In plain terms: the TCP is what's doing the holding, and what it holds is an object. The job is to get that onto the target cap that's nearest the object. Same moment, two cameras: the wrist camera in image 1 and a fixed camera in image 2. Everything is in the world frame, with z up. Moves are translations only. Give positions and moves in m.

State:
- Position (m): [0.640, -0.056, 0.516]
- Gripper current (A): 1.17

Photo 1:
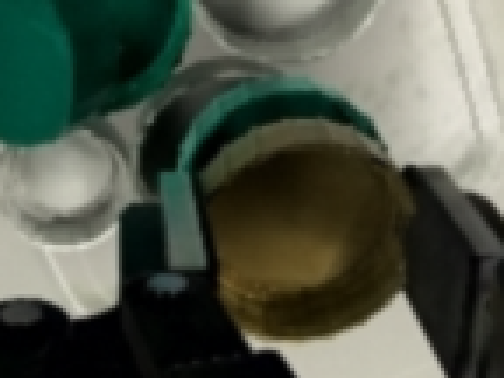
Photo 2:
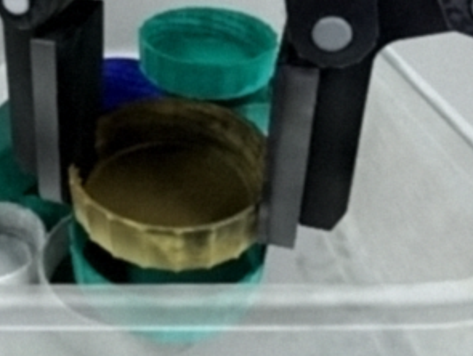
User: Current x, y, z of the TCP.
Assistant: [0.640, -0.056, 0.516]
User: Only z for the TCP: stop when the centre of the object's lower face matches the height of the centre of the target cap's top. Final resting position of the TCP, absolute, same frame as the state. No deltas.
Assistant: [0.640, -0.056, 0.508]
